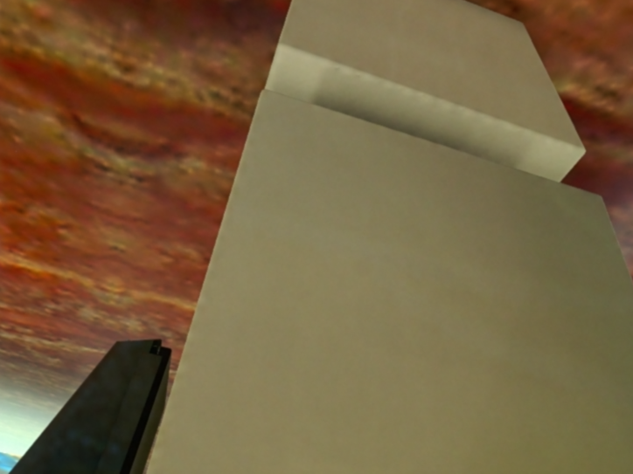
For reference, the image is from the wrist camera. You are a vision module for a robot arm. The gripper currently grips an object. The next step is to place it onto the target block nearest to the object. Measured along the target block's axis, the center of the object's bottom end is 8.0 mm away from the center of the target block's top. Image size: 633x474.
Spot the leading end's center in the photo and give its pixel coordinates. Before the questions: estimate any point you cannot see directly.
(373, 248)
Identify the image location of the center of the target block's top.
(373, 217)
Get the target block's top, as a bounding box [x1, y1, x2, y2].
[210, 41, 591, 328]
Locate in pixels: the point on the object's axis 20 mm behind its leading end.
(369, 335)
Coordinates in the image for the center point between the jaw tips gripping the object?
(367, 382)
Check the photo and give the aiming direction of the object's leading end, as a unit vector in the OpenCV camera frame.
[0.12, -0.74, 0.66]
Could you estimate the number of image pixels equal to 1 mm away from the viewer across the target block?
3.4
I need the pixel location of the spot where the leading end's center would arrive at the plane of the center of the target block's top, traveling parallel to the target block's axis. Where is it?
(373, 222)
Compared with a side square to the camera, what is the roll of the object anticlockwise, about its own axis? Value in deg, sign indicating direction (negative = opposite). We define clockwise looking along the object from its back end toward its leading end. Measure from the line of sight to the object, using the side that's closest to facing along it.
-20
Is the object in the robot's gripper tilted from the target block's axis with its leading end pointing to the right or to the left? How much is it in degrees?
Right, 2°
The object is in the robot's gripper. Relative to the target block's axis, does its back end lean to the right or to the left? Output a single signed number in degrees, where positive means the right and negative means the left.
-2
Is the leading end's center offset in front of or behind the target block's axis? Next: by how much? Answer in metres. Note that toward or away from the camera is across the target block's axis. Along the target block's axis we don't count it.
Behind, 0.001 m
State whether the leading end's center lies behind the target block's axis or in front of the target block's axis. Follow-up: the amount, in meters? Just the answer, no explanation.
Behind, 0.001 m
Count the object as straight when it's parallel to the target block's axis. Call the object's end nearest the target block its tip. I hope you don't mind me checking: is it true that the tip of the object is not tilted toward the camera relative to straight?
No
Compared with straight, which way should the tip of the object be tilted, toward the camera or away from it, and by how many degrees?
Away from the camera, 4°
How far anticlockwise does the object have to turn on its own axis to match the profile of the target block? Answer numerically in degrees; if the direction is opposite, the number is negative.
-1
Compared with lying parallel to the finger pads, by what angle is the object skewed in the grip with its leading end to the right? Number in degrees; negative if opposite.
0
